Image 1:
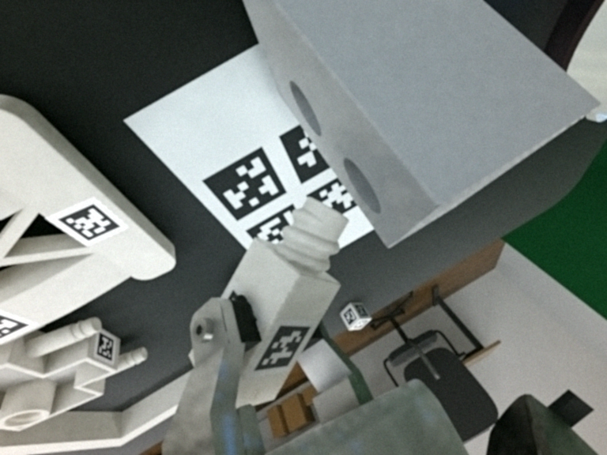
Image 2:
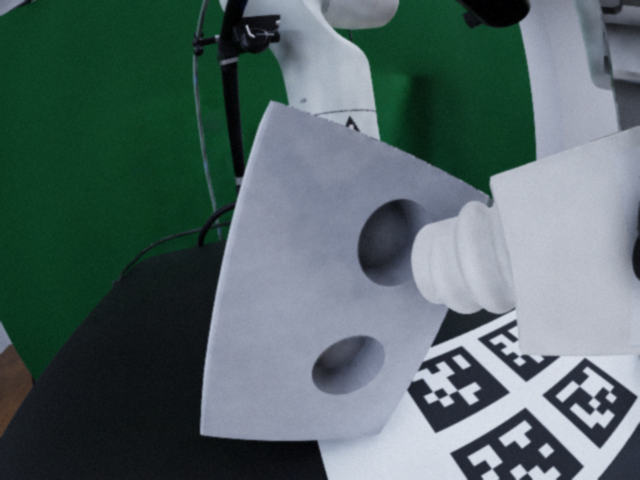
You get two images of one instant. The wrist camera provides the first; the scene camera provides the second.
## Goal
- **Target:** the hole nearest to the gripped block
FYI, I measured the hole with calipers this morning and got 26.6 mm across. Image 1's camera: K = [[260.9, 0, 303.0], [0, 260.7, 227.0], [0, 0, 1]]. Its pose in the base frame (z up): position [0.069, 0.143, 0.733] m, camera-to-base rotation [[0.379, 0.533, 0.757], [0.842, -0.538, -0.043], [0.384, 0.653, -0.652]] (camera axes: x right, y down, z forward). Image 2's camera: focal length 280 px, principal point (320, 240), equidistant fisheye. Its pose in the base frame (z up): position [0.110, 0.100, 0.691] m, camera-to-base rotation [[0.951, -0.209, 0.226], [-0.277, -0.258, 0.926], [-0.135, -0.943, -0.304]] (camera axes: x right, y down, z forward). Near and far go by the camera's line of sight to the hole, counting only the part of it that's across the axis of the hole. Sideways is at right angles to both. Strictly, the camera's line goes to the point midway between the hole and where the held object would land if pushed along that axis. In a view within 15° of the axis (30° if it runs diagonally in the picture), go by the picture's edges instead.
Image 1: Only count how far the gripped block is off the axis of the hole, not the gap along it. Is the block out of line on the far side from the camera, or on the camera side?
On the far side from the camera, 2 mm.
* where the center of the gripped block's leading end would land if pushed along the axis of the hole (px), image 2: (403, 246)
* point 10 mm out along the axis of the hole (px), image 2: (418, 254)
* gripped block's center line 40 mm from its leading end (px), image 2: (599, 236)
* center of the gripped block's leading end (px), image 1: (328, 208)
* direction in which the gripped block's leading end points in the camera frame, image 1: [0.49, -0.87, -0.05]
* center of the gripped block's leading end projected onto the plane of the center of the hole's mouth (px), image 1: (361, 187)
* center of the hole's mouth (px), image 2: (398, 244)
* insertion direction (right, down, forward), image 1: [0.84, -0.54, -0.04]
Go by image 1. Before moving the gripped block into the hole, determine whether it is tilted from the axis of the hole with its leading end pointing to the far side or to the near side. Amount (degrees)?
0 degrees
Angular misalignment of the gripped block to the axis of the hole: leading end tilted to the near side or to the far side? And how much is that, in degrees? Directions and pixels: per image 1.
0 degrees
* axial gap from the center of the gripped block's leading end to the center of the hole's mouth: 16 mm
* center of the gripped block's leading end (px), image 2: (436, 263)
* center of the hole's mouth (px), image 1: (361, 186)
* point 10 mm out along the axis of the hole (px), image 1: (340, 199)
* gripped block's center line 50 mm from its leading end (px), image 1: (270, 310)
